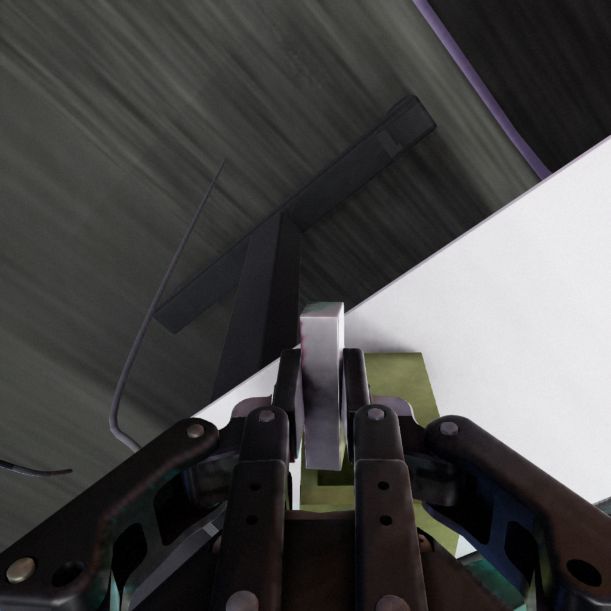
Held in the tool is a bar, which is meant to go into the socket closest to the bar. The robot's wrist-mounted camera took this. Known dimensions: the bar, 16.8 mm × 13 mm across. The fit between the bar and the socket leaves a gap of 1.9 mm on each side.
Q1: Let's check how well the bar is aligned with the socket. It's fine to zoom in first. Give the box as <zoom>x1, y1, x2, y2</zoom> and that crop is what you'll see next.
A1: <zoom>190, 280, 460, 550</zoom>
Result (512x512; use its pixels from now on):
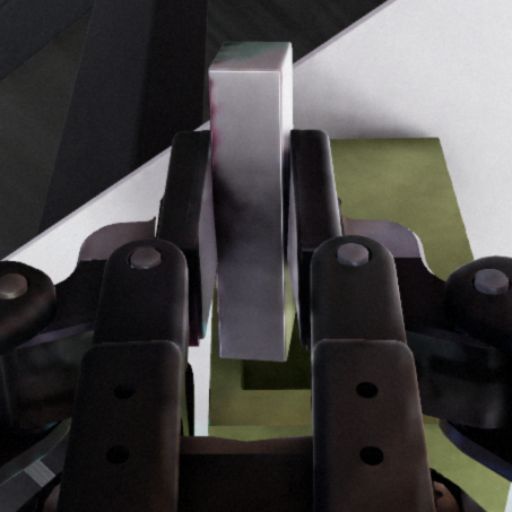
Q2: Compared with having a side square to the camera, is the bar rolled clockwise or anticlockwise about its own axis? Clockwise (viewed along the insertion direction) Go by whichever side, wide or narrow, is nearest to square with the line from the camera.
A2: Clockwise
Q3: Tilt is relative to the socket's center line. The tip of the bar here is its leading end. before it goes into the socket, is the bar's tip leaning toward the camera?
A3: yes
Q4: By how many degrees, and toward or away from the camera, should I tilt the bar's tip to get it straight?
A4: 15 degrees, away from the camera.
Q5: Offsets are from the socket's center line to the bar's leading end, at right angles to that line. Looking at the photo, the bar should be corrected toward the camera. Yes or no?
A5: No
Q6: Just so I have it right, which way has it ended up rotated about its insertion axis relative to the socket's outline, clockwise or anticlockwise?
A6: Clockwise
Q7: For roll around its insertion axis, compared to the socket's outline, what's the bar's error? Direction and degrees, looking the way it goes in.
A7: Clockwise 9°
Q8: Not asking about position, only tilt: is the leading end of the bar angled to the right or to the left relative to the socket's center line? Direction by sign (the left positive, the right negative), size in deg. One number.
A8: -1
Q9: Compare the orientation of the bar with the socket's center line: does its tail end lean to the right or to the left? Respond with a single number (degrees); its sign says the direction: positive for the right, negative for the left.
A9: -1
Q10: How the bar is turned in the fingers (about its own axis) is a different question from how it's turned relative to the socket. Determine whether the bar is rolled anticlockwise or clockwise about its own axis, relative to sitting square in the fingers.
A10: Clockwise
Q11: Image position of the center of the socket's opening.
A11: (282, 346)
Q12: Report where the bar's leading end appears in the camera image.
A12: (258, 335)
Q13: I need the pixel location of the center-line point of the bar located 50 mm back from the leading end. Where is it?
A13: (251, 98)
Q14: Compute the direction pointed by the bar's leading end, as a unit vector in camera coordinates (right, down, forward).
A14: [0.04, 0.95, 0.30]
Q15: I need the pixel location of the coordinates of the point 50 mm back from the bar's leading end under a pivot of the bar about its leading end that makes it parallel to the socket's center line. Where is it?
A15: (253, 134)
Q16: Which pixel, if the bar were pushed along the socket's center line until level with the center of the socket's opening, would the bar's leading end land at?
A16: (259, 353)
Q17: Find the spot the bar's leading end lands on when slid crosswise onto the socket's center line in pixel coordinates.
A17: (282, 328)
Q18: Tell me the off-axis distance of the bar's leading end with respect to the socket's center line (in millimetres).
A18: 5 mm
